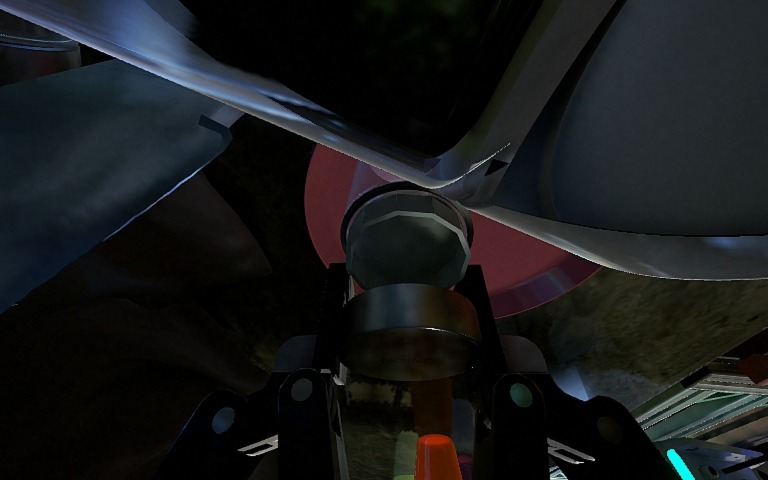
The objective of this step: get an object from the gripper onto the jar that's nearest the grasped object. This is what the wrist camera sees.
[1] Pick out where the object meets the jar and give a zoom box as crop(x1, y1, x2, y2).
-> crop(220, 160, 510, 450)
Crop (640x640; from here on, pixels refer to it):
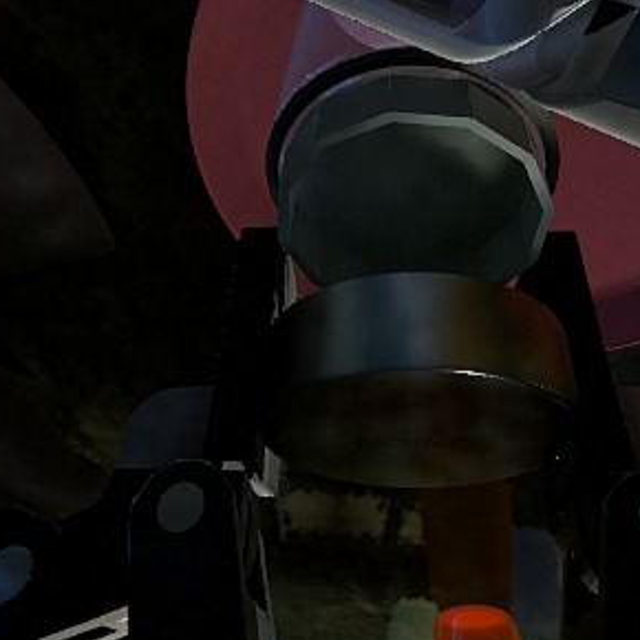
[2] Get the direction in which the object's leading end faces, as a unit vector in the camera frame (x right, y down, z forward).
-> [0.02, -0.74, 0.67]
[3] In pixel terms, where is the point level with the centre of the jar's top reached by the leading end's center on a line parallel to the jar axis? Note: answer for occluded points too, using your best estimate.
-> [412, 317]
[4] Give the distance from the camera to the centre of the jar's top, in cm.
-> 8.7 cm
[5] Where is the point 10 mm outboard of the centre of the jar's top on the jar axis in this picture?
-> [414, 283]
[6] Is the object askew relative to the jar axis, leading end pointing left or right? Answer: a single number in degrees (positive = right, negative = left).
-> -0.3
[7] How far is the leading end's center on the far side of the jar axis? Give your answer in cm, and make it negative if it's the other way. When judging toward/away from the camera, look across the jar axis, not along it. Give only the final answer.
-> +1.94
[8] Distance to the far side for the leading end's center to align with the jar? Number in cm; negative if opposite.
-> -1.94
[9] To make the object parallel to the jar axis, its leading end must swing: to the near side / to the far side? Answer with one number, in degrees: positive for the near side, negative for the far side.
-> -8.5
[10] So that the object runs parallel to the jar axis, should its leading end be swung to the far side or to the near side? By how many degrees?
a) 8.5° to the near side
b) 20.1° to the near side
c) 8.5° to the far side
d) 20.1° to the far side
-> c
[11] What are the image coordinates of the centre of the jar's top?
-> [412, 226]
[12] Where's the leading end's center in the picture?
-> [413, 352]
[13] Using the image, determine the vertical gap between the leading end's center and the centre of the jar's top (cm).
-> 0.66
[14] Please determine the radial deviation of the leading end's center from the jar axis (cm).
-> 1.95
